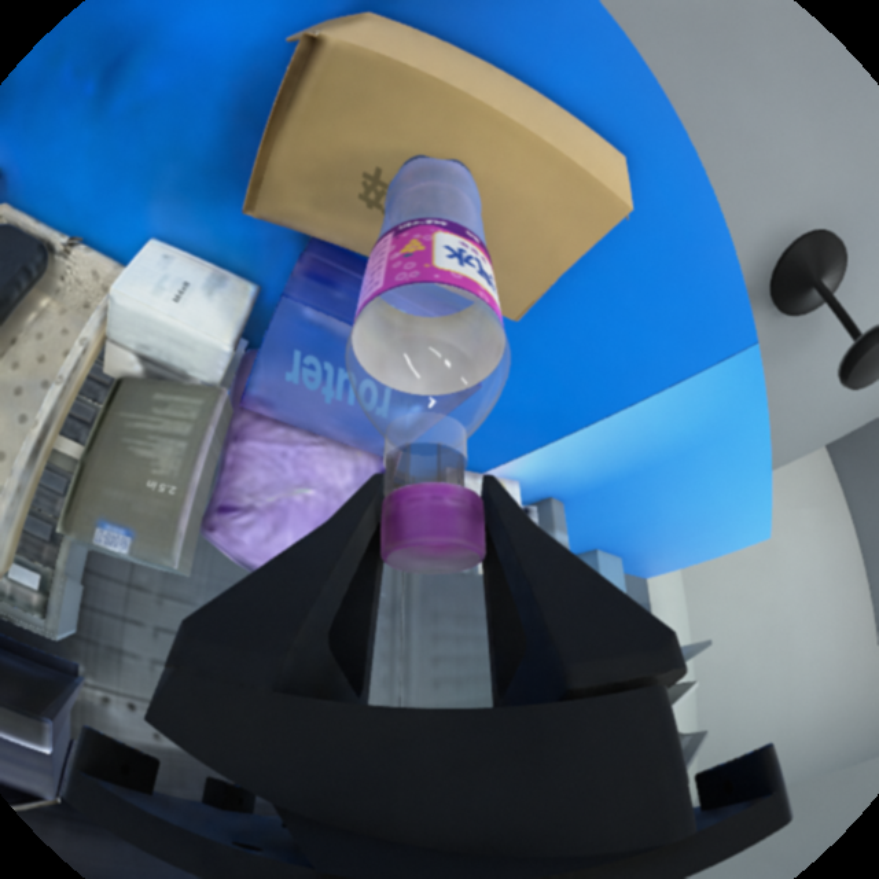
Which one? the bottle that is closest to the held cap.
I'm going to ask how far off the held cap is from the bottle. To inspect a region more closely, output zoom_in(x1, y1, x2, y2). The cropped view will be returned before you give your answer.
zoom_in(340, 440, 500, 600)
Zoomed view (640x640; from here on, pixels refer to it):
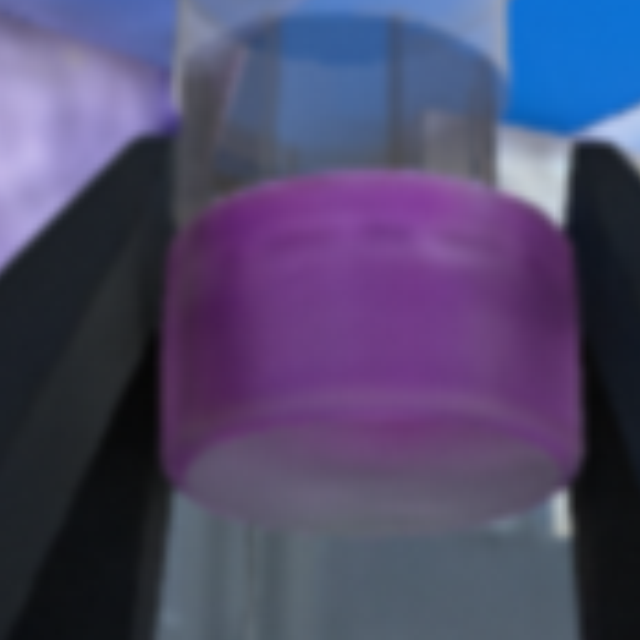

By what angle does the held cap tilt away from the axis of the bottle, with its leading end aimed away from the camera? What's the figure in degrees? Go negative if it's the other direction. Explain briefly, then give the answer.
If it were straight, the held cap would be seen about 68° from end-on
It's seen about 64° from end-on
Its back end leans 68 - 64 = 4° toward the camera, so its leading end points away from the camera
Answer: 4

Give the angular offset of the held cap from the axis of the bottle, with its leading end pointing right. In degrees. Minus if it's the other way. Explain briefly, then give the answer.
Leading end at (370, 268)
10 mm back along its center line: (371, 392)
If it were straight, that would be at (369, 395)
The difference has a component of 1.9 px right
At about 14.09 px/mm, that's 1.9 / 14.09 = 0.1 mm
Its back end leans asin(0.1 / 10) = 1° that way, so its leading end points left
Answer: -1

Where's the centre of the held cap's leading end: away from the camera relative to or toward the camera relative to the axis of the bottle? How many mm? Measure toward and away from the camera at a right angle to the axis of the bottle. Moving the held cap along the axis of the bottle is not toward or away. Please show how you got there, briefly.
Leading end at (370, 268), bottle at (337, 241)
Gap along the axis ≈ 1.5 mm
Pushed straight on, it lands at (370, 250)
Its miss has a component of 8.1 px away from the camera
Scale that way ≈ 5.19 px/mm
Offset = 8.1 / 5.19 = 1.6 mm
Answer: away, 1.6 mm

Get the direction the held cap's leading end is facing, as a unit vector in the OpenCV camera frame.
[-0.02, -0.81, 0.59]

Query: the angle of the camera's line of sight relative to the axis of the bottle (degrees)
67°
